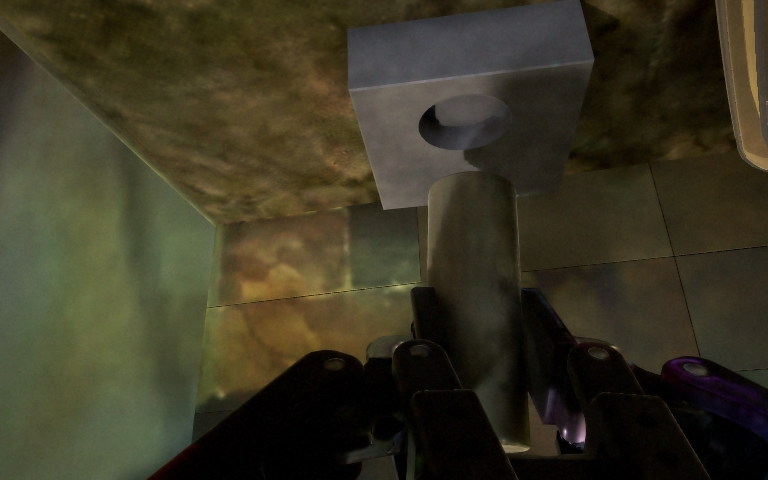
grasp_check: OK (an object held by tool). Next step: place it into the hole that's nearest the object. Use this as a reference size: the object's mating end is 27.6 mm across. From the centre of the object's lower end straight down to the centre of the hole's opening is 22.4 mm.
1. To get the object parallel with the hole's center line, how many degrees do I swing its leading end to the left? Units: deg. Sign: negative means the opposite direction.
+5
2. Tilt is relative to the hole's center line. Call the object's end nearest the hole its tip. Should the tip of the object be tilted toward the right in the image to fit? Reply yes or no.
no
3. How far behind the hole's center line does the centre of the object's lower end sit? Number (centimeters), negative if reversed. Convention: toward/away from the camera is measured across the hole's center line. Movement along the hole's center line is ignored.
+0.6
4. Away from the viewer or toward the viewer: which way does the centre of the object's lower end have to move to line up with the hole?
Toward
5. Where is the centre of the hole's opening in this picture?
(464, 124)
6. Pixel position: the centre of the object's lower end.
(471, 192)
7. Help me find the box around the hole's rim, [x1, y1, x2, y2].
[418, 94, 511, 150]
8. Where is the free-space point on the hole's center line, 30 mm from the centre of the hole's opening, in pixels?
(474, 204)
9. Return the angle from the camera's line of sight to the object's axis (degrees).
60
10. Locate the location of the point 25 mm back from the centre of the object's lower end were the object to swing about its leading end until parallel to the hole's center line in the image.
(480, 264)
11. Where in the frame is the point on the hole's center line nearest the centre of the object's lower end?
(471, 182)
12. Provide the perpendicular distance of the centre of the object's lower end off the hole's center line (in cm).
0.6
